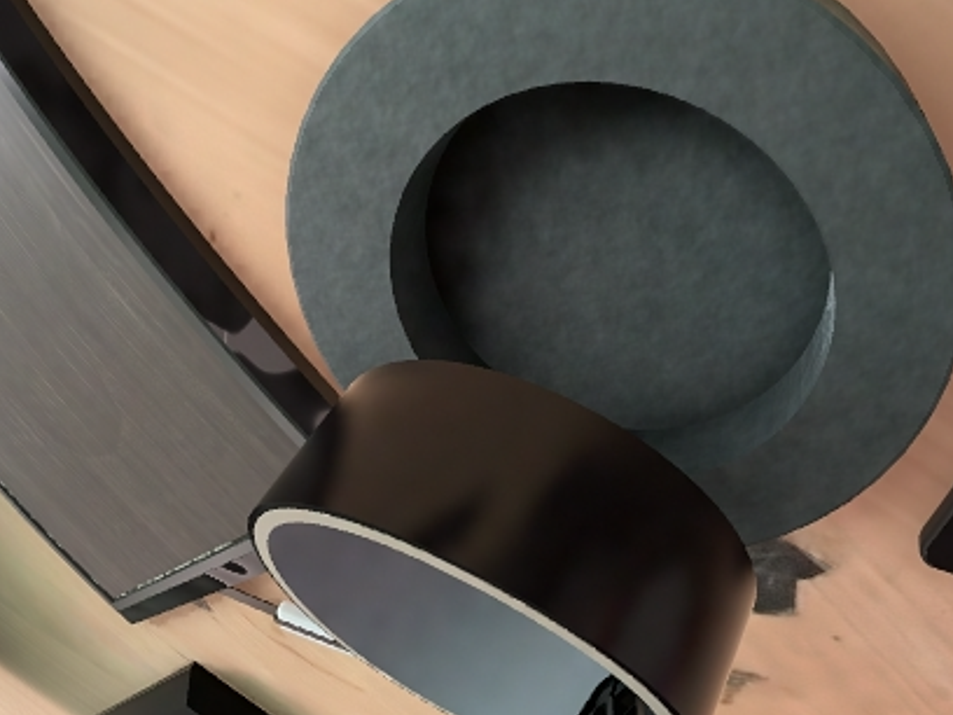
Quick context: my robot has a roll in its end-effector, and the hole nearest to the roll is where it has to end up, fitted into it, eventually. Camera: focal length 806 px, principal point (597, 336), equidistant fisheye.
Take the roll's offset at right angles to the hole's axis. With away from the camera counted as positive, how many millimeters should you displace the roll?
-33 mm
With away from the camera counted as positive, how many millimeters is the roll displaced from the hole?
33 mm
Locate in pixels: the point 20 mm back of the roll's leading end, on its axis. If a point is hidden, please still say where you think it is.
(484, 617)
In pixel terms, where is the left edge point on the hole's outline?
(392, 224)
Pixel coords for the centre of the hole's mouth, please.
(600, 308)
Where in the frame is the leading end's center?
(534, 528)
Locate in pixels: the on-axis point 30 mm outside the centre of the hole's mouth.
(559, 405)
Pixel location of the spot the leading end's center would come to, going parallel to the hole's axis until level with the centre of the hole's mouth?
(569, 437)
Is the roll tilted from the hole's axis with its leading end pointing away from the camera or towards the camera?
Towards
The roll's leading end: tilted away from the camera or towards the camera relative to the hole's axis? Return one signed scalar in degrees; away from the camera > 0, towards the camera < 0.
-15
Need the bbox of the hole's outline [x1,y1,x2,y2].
[390, 81, 833, 481]
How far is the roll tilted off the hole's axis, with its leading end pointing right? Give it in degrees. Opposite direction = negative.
7
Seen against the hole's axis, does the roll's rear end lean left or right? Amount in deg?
7° left
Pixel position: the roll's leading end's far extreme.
(506, 604)
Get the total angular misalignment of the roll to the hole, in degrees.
16
